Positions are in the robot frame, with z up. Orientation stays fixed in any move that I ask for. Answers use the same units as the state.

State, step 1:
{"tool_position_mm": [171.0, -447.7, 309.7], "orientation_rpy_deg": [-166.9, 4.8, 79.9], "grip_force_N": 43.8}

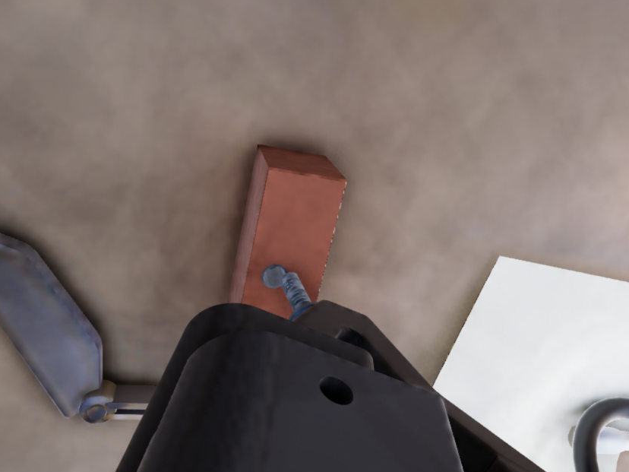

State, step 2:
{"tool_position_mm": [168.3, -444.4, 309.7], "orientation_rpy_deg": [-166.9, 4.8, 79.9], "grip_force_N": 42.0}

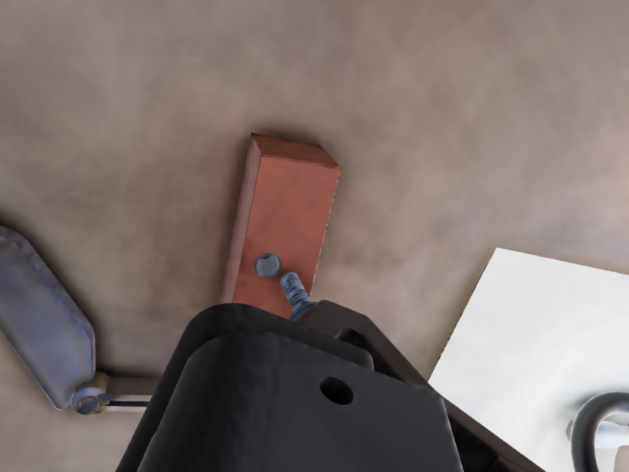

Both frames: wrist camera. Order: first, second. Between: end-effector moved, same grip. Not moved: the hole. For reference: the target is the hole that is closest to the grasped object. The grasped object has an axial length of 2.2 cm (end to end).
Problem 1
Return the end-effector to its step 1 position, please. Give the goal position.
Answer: [171.0, -447.7, 309.7]
